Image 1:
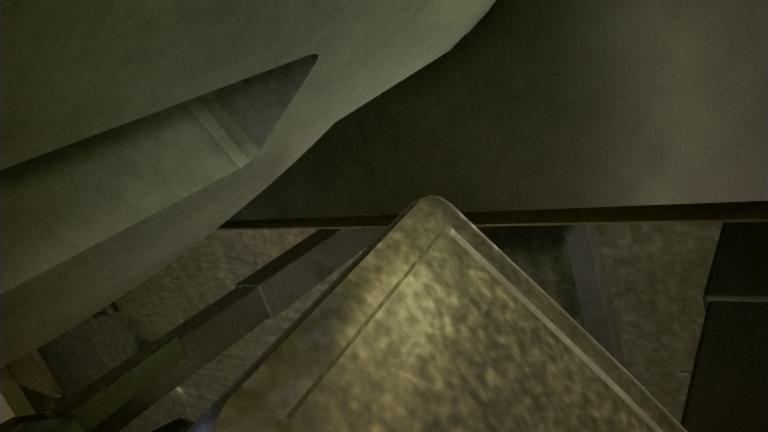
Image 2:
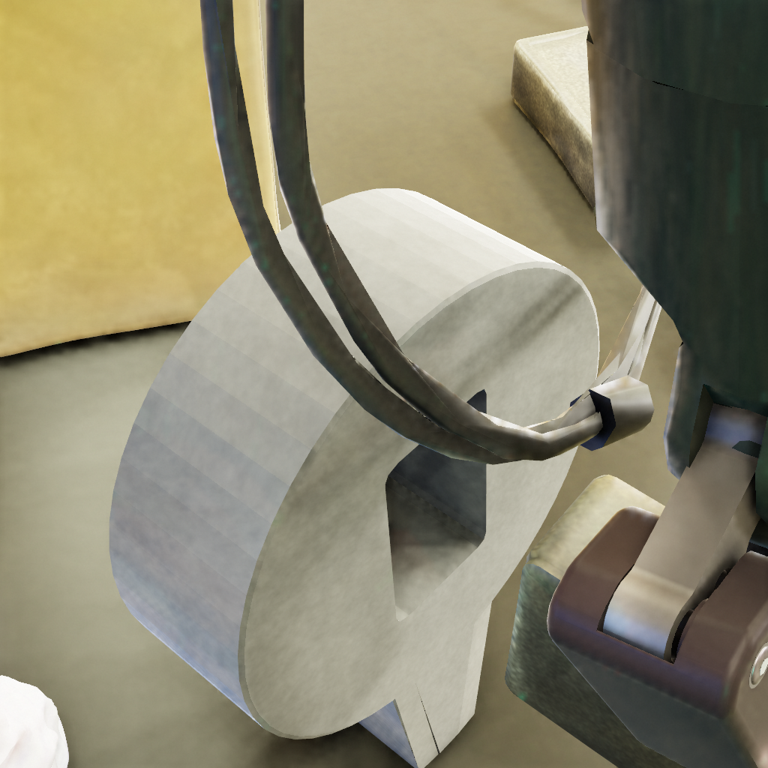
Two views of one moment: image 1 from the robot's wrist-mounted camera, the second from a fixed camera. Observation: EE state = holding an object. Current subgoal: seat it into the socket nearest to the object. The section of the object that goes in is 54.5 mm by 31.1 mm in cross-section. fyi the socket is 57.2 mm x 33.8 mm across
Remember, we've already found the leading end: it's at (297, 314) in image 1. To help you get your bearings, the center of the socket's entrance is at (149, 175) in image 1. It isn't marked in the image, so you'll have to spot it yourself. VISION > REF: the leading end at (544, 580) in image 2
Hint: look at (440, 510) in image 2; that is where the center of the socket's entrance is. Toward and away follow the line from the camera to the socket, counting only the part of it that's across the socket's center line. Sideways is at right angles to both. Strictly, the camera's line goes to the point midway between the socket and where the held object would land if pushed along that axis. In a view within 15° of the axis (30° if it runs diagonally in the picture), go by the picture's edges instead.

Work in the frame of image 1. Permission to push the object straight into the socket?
Not yet. Swing the object's tail end 4° left and 2° farther from the camera, pivoting on its leading end. Turn it 2° counterclockwise, as seen from its tail end. Shift the object 3.4 mm left. Then push it straight in.
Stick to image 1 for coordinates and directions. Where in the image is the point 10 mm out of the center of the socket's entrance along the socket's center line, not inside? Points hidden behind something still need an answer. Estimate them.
(193, 228)
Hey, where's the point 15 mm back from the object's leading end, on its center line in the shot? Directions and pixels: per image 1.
(370, 389)
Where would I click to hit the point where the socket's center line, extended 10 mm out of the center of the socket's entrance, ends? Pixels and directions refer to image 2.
(473, 532)
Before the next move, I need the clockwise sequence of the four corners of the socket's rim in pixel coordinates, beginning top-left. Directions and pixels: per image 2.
(384, 474), (486, 384), (486, 540), (397, 626)
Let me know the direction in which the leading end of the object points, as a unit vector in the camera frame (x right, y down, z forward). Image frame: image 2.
[-0.78, -0.45, 0.43]
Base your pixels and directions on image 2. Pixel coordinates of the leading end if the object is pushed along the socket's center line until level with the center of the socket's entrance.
(445, 514)
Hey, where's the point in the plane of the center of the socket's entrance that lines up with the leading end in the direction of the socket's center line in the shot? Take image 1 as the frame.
(169, 161)
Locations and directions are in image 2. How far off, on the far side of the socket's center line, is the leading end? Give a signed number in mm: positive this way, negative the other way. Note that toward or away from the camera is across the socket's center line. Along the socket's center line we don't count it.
3.4
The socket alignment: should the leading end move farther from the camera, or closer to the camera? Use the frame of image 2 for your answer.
closer
